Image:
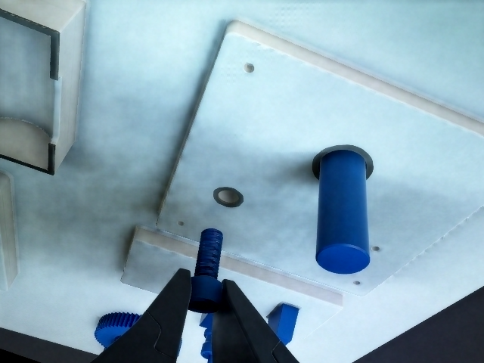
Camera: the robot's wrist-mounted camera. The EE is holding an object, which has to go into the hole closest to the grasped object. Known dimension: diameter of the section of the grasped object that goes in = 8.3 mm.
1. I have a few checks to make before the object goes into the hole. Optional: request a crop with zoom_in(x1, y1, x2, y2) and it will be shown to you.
zoom_in(110, 110, 320, 320)
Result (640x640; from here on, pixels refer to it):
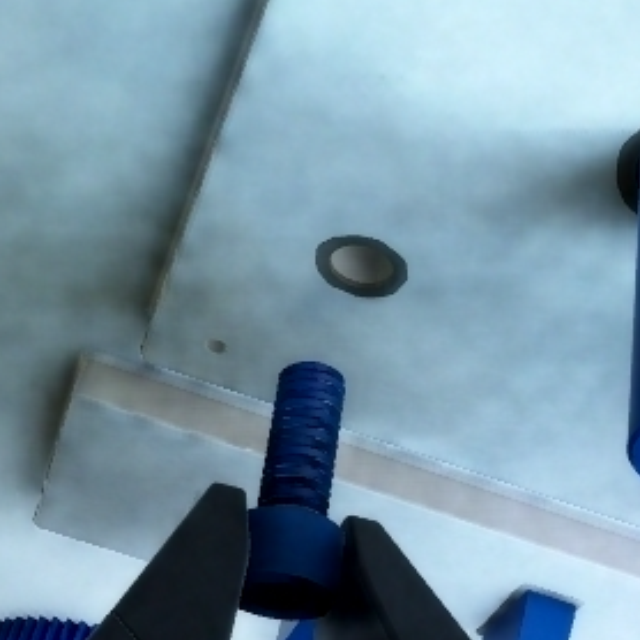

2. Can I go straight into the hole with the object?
Not yet. Swing the object's tail end 4.2° to the left and 2.5° nearer to the camera, pivoting on its leading end. Shift the object 2.7 mm to the right and 4.0 mm further from the camera. Then guide it straight in.

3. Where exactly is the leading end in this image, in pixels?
(312, 380)

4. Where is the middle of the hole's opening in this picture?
(361, 267)

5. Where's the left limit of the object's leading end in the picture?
(279, 374)

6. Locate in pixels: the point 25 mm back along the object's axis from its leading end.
(282, 570)

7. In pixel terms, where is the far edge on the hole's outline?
(356, 286)

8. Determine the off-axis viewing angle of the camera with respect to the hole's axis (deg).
50.3°

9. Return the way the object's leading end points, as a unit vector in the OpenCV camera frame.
[0.09, -0.77, 0.63]

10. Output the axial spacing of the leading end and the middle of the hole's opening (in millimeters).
22.6 mm

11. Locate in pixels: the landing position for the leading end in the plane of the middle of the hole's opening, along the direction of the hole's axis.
(346, 243)

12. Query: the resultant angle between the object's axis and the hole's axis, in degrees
4.9°
